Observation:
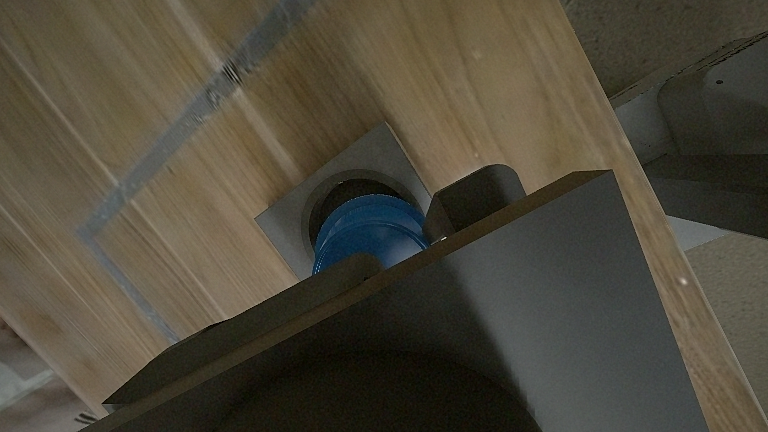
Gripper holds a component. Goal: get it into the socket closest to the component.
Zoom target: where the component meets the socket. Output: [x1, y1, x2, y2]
[240, 120, 500, 380]
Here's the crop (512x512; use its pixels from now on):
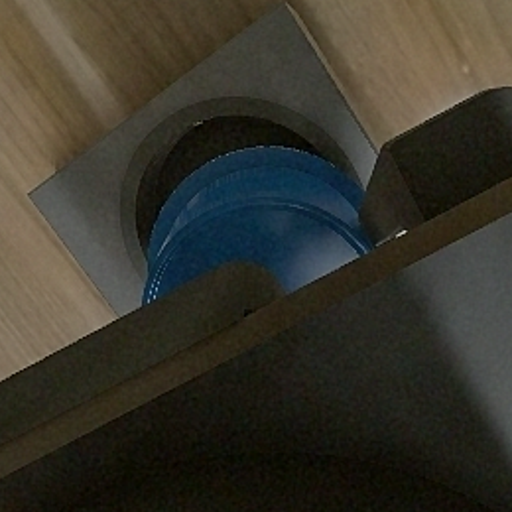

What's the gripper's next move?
Swing the component's rear end 11 degrees left and 6 degrees down in the image, pivoting on its leading end. Shift the component 13.4 mm left and 8.8 mm up in the image. Then push it straight in.

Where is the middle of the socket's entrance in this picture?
(239, 227)

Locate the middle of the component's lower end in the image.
(269, 264)

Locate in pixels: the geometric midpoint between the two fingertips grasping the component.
(273, 294)

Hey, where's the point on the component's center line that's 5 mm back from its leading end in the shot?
(269, 268)

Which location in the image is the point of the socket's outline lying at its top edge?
(236, 115)

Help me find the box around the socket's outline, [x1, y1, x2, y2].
[135, 115, 352, 327]

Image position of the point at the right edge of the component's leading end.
(386, 265)

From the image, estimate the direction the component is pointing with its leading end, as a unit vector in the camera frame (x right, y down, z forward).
[-0.02, -0.14, 0.99]

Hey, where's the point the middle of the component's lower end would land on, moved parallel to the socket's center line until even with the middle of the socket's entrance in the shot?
(275, 252)
